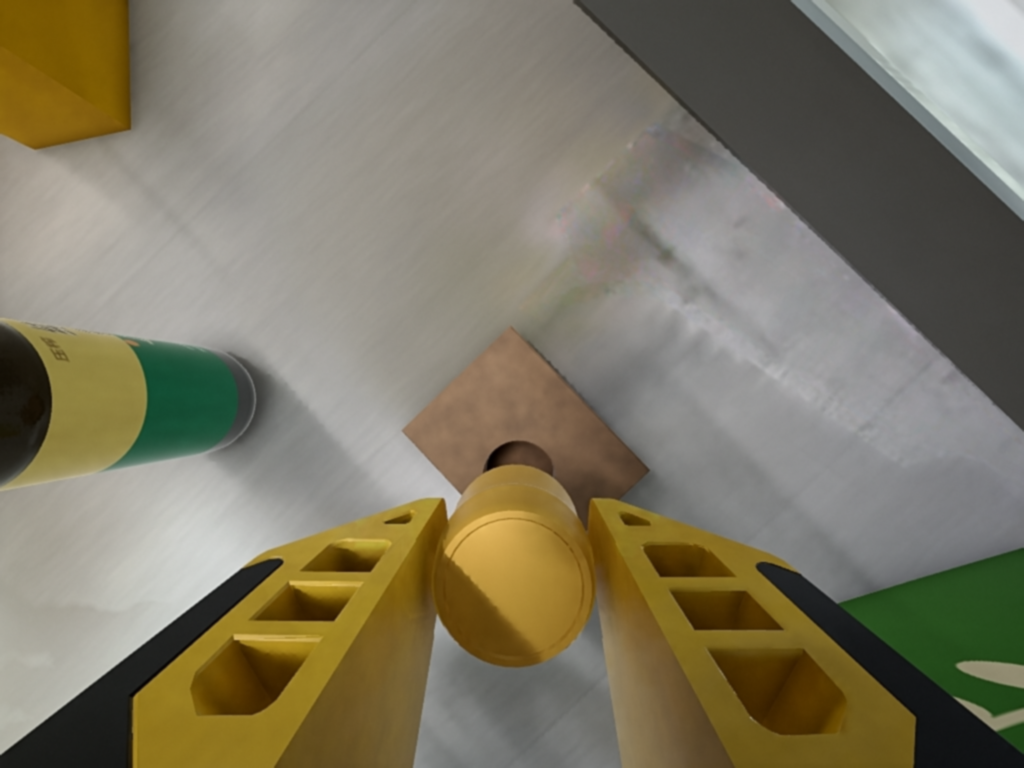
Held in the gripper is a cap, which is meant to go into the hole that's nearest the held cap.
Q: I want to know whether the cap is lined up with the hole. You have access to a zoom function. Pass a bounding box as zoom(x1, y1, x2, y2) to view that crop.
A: zoom(400, 420, 660, 680)
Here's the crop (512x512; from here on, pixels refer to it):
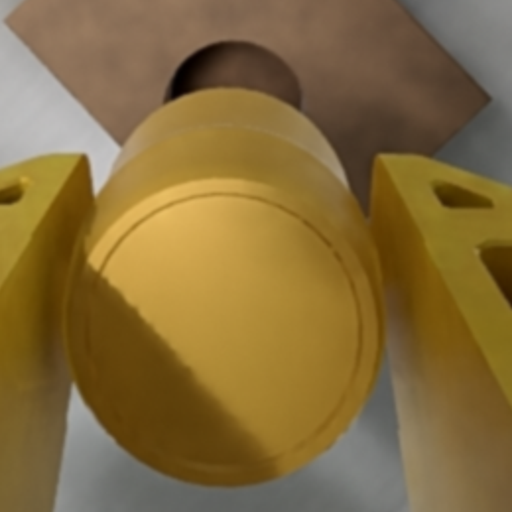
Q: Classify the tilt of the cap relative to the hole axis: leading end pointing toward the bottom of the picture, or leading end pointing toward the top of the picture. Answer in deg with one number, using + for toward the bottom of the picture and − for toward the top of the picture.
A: -1
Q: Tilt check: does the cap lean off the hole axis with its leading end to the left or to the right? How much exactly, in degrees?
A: left, 1°
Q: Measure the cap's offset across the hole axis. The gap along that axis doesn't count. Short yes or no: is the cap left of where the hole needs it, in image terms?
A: No
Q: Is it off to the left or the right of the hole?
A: right
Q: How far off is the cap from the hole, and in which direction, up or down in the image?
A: 6.2 mm up
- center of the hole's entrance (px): (234, 112)
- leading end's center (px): (227, 208)
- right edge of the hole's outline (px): (306, 113)
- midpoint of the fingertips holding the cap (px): (227, 186)
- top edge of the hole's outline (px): (234, 40)
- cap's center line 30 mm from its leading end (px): (223, 312)
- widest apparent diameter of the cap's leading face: 243 px
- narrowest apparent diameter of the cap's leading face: 239 px
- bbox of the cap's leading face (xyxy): [106, 87, 348, 329]
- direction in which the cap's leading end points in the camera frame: [0.02, 0.01, 1.00]
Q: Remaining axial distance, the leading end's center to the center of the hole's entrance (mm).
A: Hard to tell from nearly end-on: roughly 88 to 110 mm. A side view would help.
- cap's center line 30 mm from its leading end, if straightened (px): (217, 307)
